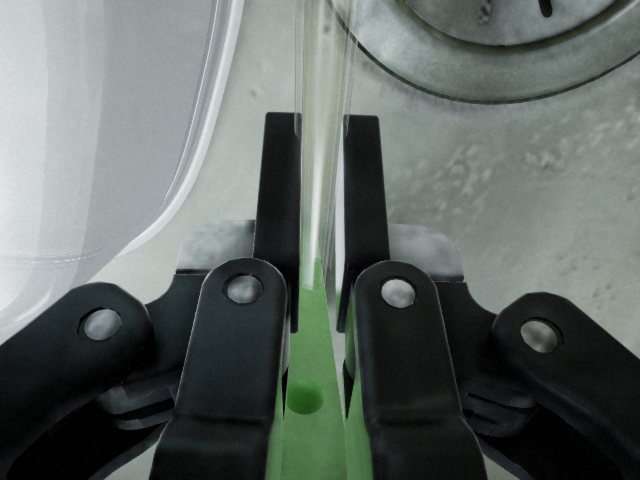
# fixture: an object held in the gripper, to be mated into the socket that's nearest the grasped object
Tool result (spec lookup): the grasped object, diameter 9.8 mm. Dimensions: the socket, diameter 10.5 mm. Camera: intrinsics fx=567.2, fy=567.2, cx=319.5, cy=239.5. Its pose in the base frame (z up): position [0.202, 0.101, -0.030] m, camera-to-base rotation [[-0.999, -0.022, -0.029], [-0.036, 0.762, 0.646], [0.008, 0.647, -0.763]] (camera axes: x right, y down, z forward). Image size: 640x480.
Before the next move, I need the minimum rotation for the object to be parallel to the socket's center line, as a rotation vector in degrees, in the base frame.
[15, 0, 0]
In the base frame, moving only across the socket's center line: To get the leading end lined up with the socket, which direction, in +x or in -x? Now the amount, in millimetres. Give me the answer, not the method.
+x, 1.3 mm
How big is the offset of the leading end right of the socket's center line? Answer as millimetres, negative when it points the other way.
0.9
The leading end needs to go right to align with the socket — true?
no
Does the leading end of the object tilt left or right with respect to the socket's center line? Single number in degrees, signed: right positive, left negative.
-1
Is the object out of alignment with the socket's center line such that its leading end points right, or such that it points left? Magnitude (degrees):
left, 1°
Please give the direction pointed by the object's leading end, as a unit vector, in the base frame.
[0.01, 0.96, -0.27]
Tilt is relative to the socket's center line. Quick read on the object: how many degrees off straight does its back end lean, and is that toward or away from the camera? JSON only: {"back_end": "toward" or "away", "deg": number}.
{"back_end": "toward", "deg": 15}
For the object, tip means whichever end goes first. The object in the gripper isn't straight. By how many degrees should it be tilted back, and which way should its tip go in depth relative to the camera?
15°, tip toward the camera
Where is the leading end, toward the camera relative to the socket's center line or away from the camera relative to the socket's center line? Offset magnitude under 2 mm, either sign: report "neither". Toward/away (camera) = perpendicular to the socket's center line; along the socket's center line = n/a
away
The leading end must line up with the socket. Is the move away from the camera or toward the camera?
toward
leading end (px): (312, 273)
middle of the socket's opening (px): (304, 396)
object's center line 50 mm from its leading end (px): (320, 136)
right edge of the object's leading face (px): (331, 274)
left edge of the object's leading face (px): (293, 273)
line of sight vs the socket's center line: 34°
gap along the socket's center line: 22.4 mm
